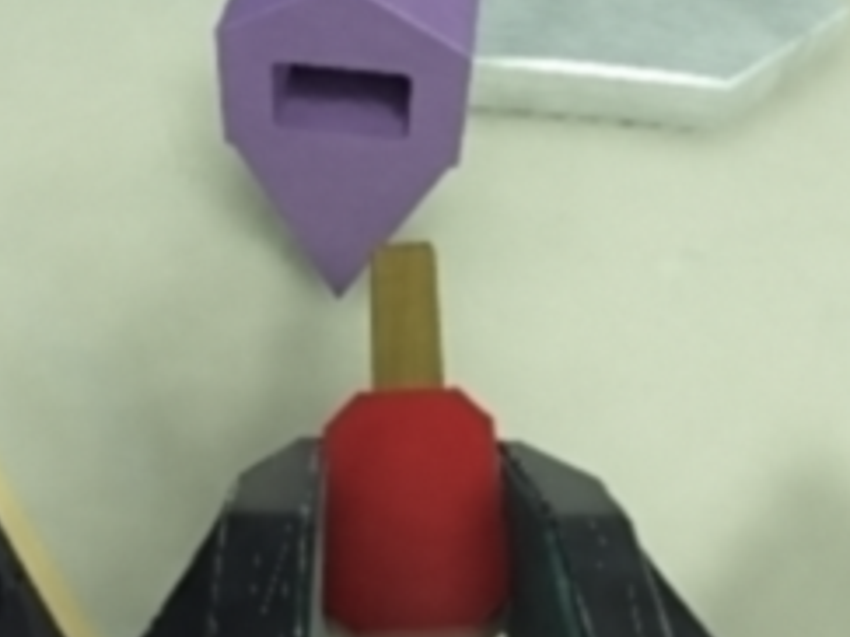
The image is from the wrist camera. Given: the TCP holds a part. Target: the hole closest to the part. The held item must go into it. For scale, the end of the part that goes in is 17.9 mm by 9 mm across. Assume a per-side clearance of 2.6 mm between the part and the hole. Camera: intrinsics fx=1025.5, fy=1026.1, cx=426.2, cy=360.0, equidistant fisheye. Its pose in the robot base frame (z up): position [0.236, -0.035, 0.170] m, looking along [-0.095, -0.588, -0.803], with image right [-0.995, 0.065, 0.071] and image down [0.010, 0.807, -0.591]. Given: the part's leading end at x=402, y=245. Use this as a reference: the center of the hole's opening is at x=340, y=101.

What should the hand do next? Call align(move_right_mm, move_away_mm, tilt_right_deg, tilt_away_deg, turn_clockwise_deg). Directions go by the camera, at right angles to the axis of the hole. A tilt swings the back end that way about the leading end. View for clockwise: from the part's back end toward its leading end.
align(-13.6, 4.3, -7, 4, 6)
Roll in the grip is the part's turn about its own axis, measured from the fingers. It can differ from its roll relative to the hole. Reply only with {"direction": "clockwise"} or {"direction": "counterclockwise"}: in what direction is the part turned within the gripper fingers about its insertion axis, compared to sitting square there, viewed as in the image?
{"direction": "counterclockwise"}
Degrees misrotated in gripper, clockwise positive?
-6°
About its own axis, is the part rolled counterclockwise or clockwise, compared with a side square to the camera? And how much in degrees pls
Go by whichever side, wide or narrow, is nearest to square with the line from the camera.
1° counterclockwise
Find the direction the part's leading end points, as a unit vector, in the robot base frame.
[-0.03, -1.00, -0.06]
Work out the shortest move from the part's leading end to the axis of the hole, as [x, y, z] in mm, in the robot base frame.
[13.8, -2.2, -2.8]
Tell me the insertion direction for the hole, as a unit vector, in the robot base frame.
[-0.16, -0.99, 0.00]
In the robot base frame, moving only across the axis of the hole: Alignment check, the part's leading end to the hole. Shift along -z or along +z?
-z
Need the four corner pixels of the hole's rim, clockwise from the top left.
x=270, y=61, x=412, y=75, x=407, y=140, x=273, y=126
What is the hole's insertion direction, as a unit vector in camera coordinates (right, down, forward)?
[0.10, -0.80, 0.60]
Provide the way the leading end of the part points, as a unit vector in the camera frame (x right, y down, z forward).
[-0.04, -0.77, 0.64]
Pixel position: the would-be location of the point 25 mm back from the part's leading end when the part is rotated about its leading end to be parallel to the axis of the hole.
x=381, y=391
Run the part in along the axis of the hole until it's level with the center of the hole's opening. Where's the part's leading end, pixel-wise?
x=425, y=97
